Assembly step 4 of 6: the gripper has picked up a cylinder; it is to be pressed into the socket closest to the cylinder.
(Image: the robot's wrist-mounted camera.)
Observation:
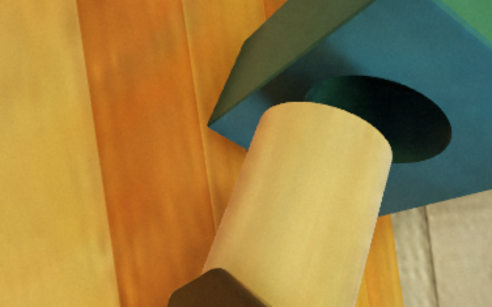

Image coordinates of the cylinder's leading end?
[325, 140]
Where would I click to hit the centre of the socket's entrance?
[375, 123]
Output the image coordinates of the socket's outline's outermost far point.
[362, 157]
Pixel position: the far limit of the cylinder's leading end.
[319, 168]
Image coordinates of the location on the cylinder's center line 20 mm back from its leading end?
[298, 226]
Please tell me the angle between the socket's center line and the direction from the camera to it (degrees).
58
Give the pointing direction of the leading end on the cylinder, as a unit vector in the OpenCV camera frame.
[0.29, -0.87, 0.41]
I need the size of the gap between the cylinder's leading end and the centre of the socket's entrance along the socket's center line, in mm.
9
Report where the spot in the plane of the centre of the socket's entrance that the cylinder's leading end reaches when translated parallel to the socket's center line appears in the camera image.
[337, 104]
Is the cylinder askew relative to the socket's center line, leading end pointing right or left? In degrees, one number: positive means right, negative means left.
-1
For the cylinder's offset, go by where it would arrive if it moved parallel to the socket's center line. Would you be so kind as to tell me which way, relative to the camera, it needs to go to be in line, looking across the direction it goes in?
Away from the camera
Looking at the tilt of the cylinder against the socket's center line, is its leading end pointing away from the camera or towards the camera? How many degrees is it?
1° towards
